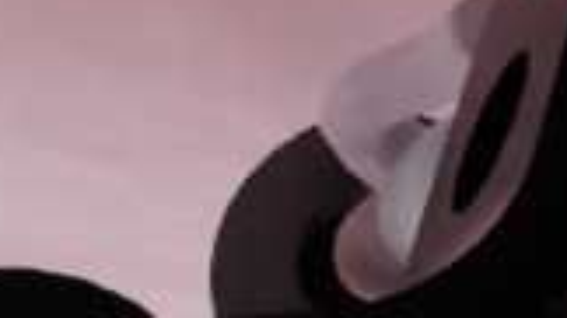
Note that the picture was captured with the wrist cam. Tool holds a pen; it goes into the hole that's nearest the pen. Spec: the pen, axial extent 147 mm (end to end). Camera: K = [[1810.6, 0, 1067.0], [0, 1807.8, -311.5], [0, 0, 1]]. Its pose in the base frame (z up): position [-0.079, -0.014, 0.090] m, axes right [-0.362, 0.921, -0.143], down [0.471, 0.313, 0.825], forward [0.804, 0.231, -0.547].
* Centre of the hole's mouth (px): (373, 255)
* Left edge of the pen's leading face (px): (330, 245)
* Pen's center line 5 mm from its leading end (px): (399, 241)
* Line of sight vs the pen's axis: 18°
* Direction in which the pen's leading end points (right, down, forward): [-0.55, 0.43, 0.72]
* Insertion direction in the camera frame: [-0.36, 0.47, 0.80]
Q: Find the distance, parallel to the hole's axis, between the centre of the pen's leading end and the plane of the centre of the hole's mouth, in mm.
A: Hard to tell from nearly end-on: probably 0 to 15 mm. A side view would help.
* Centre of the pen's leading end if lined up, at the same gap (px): (375, 248)
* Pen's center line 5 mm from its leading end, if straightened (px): (388, 241)
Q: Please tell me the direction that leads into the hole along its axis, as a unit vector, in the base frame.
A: [1.00, 0.00, 0.00]
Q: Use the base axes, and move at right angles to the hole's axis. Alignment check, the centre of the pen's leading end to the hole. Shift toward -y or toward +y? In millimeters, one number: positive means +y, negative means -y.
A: -1
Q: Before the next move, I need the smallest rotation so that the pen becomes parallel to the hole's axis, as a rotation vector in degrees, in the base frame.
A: [0, 3, 12]
